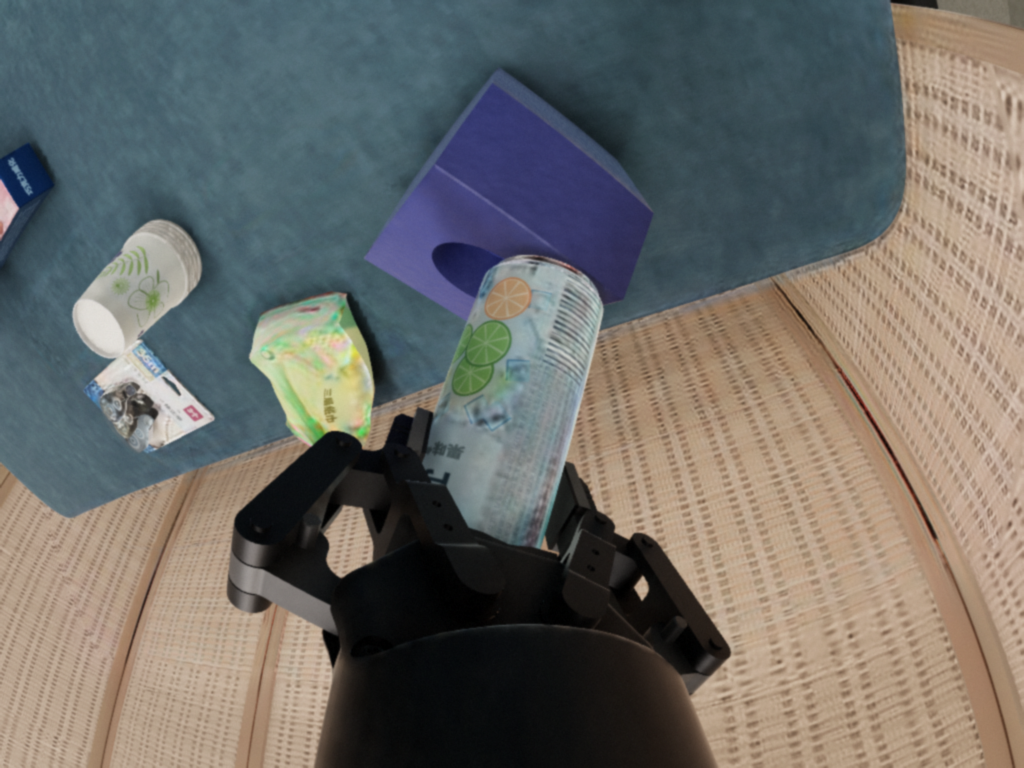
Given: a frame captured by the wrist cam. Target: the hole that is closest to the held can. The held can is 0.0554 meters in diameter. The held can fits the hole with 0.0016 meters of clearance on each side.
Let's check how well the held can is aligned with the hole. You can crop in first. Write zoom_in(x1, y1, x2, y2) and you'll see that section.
zoom_in(240, 100, 730, 590)
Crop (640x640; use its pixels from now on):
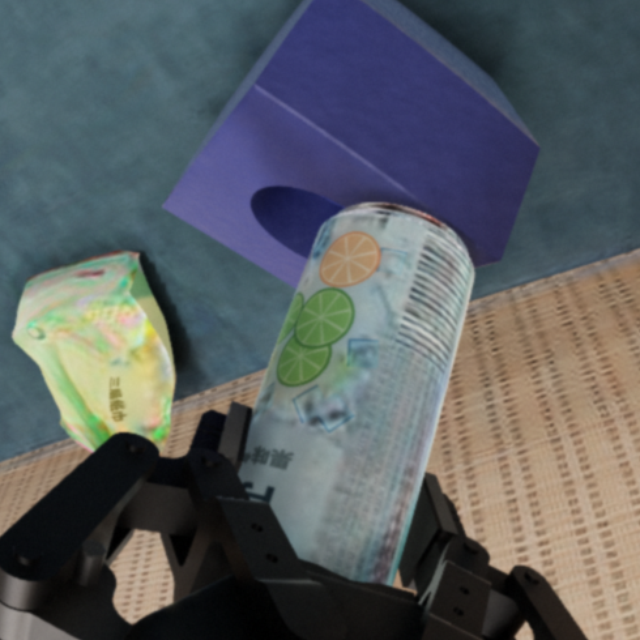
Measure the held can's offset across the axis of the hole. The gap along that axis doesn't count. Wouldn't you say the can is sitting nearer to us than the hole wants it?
Yes
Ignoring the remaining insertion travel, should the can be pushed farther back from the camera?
Yes.
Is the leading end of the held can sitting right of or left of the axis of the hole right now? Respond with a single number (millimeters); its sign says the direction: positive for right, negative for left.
+28.5
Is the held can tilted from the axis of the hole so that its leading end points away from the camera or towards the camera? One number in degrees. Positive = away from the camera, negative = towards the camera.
+5
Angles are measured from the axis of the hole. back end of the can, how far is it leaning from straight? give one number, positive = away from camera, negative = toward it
-5°
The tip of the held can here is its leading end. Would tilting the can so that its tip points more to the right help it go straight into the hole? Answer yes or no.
yes
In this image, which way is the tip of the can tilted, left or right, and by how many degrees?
Left, 5 degrees
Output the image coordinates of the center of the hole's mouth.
[318, 233]
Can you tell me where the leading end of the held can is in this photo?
[399, 246]
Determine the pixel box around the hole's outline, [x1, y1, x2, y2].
[250, 186, 389, 274]
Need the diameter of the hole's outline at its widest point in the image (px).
152 px
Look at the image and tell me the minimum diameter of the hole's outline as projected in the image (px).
63 px
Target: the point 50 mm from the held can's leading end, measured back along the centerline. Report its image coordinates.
[358, 377]
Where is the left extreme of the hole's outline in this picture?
[250, 201]
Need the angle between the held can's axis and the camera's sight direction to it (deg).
59°
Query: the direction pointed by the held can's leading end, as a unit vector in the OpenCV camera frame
[0.28, -0.90, 0.33]
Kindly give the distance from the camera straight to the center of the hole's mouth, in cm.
24.7 cm
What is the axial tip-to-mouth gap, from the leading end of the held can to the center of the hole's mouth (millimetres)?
3.8 mm
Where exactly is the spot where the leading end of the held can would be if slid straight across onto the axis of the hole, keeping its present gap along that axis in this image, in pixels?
[314, 241]
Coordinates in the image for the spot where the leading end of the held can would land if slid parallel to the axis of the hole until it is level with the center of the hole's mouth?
[403, 237]
